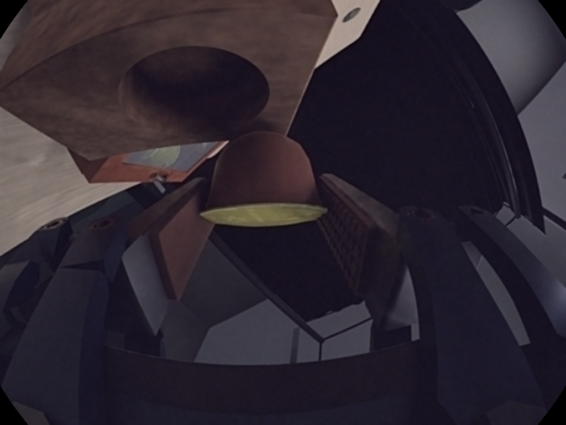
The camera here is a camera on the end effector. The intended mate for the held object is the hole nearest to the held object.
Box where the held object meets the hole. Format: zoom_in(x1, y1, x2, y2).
zoom_in(60, 0, 400, 340)
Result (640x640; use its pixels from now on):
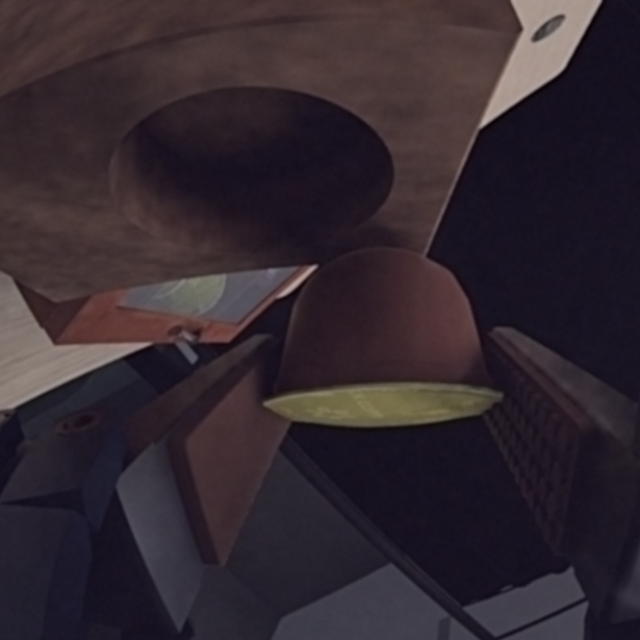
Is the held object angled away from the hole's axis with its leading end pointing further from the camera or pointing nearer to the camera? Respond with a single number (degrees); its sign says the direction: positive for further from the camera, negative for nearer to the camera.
3
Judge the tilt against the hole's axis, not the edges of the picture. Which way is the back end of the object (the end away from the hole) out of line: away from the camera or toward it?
Toward it
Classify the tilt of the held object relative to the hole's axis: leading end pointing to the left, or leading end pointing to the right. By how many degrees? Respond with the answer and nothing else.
Right, 4 degrees
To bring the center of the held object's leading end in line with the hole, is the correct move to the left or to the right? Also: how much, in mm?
Left, 25.5 mm
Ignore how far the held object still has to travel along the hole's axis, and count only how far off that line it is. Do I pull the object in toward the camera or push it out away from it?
Pull it in toward the camera, 31.4 mm.
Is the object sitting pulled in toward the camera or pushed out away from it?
Pushed out away from the camera, 31.4 mm.
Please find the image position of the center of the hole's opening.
(250, 191)
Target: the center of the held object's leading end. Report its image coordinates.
(380, 266)
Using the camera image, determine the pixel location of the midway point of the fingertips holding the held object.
(383, 374)
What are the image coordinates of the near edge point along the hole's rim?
(222, 88)
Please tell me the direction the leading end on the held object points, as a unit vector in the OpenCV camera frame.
[-0.04, -0.99, 0.15]
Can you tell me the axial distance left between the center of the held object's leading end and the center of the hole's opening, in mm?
2.0 mm
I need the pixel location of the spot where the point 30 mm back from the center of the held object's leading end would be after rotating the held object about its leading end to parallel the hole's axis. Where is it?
(391, 392)
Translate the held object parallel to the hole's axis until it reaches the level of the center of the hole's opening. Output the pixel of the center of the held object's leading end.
(380, 258)
